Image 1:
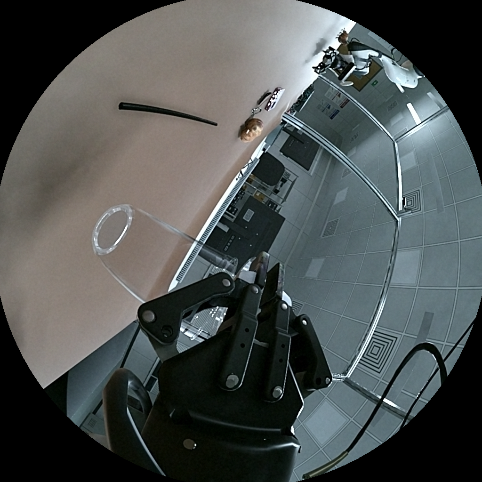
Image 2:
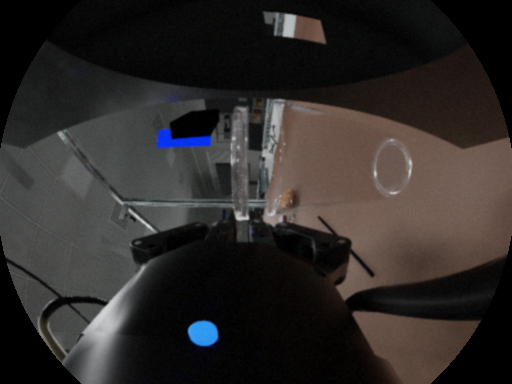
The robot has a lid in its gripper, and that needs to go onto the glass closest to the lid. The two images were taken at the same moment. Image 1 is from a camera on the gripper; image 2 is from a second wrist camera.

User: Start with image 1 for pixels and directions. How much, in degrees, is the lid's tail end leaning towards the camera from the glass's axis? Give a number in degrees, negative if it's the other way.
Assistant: 1
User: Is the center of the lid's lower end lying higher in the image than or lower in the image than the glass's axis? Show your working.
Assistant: Leading end at [231, 297], glass at [213, 298]
Gap along the axis ≈ 16.4 mm
Pushed straight on, it lands at [218, 290]
Its miss has a component of 9.6 px up in the image
Scale that way ≈ 0.94 px/mm
Offset = 9.6 / 0.94 = 10.2 mm
Final answer: higher
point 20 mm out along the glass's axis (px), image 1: [229, 307]
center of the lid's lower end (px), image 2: [249, 162]
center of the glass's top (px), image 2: [268, 157]
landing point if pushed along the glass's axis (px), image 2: [267, 163]
